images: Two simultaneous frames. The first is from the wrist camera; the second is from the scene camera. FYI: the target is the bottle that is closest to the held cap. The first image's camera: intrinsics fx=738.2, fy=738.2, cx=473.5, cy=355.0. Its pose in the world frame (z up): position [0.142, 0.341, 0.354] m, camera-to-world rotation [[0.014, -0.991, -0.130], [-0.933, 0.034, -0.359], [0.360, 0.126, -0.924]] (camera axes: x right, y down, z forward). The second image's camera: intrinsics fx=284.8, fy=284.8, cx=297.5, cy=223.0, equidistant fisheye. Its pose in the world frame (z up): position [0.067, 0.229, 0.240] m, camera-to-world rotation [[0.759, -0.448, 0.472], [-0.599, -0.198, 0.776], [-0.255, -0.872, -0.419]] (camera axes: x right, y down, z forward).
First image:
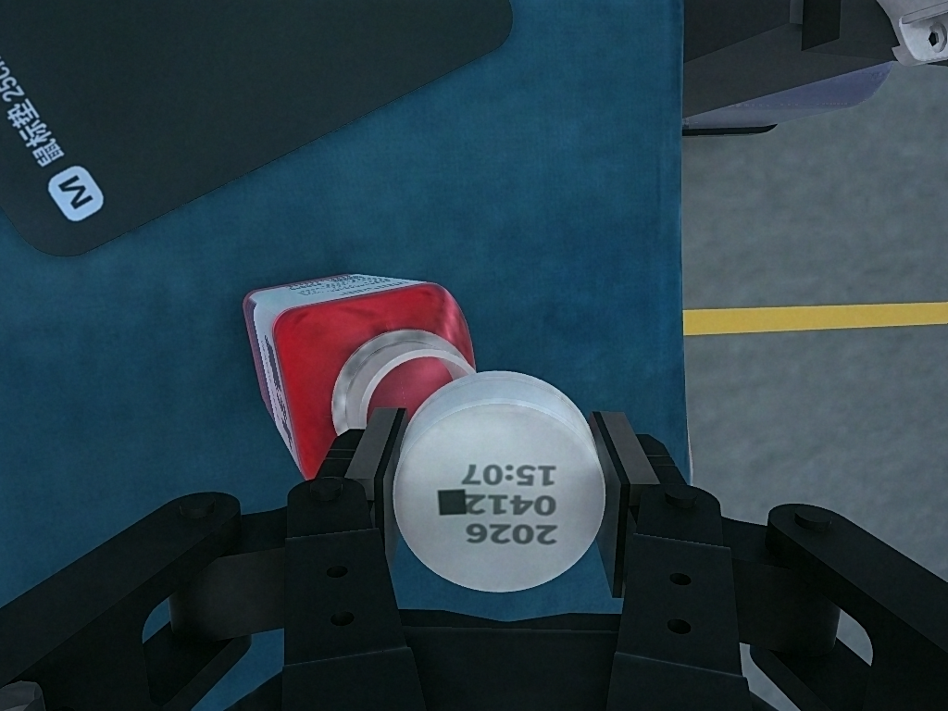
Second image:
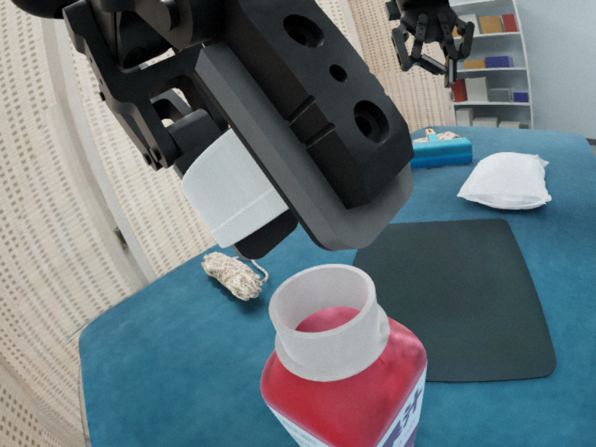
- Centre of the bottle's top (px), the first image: (426, 416)
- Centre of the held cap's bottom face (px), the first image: (497, 463)
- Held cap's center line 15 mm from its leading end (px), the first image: (498, 497)
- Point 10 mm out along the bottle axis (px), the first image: (438, 425)
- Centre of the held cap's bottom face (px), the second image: (291, 195)
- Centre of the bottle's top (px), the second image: (320, 295)
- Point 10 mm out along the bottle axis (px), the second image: (313, 270)
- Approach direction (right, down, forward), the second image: [0.25, 0.87, 0.42]
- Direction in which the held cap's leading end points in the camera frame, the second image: [0.58, 0.80, 0.17]
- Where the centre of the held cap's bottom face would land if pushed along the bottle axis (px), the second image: (323, 306)
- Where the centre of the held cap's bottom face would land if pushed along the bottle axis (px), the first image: (442, 426)

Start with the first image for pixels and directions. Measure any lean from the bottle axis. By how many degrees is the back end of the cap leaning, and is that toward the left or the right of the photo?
22°, toward the left.

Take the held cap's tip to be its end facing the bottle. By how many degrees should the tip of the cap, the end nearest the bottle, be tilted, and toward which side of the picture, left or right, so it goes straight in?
22° to the left

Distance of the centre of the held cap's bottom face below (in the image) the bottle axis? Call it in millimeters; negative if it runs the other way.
2.8

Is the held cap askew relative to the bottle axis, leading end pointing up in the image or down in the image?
Up
